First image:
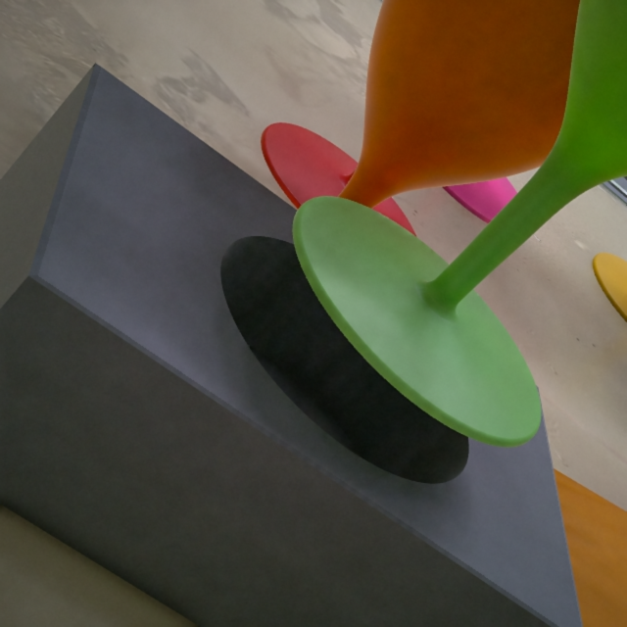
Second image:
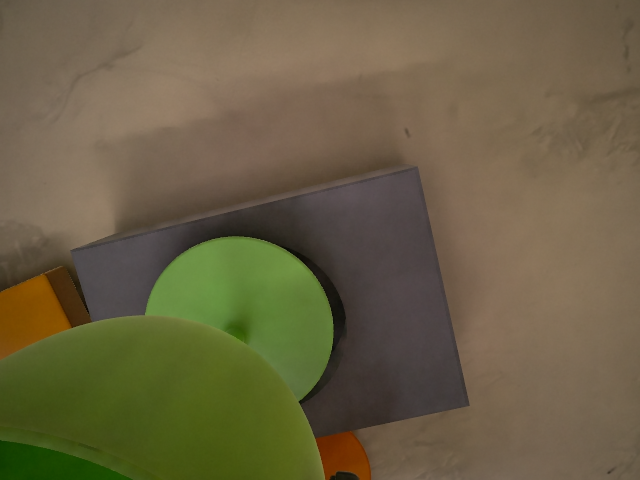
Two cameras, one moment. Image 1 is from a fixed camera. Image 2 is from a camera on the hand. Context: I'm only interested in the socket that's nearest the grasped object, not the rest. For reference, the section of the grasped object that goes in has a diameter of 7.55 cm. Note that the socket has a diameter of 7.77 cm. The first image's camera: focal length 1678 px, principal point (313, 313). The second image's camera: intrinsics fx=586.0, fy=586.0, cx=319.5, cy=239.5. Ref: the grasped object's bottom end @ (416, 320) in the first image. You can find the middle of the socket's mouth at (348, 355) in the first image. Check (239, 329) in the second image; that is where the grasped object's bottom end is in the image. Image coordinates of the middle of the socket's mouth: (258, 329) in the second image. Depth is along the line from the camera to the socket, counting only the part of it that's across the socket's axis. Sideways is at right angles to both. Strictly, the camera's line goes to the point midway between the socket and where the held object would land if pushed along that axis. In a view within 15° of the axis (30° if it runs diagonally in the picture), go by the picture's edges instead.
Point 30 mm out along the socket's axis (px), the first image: (431, 272)
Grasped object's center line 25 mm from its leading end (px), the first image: (490, 248)
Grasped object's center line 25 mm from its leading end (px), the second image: (226, 350)
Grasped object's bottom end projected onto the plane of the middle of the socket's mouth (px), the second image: (247, 314)
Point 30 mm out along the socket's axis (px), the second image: (247, 353)

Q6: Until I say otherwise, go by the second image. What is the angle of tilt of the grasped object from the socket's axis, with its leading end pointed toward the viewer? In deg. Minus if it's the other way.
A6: 0

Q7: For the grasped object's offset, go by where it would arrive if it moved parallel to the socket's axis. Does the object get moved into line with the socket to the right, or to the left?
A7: right

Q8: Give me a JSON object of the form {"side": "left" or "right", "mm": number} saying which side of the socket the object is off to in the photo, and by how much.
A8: {"side": "left", "mm": 7.1}

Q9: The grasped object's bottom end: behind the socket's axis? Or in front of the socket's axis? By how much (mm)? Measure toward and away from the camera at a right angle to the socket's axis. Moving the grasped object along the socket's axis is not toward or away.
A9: 3.9 mm in front

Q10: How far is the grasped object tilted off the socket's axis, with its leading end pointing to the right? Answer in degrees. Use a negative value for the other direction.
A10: 0

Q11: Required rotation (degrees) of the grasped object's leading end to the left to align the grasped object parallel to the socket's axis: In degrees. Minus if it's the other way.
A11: 0
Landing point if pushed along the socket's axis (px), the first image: (358, 379)

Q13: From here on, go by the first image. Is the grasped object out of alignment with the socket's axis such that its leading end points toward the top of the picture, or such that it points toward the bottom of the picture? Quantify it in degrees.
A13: 0°
